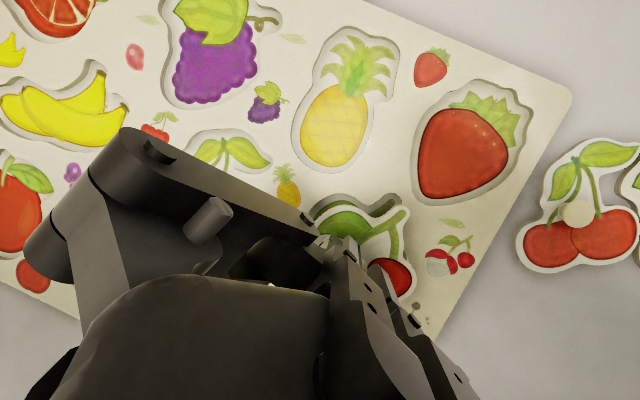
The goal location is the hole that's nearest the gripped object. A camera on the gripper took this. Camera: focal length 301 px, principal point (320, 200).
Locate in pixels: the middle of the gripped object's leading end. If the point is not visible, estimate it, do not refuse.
(346, 262)
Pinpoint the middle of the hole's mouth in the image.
(341, 250)
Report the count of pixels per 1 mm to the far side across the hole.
1.9
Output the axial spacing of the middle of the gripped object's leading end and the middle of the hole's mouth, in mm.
8.5 mm
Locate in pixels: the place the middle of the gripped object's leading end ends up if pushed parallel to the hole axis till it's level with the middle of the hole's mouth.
(346, 257)
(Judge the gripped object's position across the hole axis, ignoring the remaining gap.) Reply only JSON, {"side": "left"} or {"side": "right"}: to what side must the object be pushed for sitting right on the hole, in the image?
{"side": "left"}
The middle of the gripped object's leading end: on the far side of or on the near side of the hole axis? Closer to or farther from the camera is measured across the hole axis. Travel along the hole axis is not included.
far side
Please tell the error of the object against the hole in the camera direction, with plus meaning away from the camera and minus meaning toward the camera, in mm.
+3.1 mm
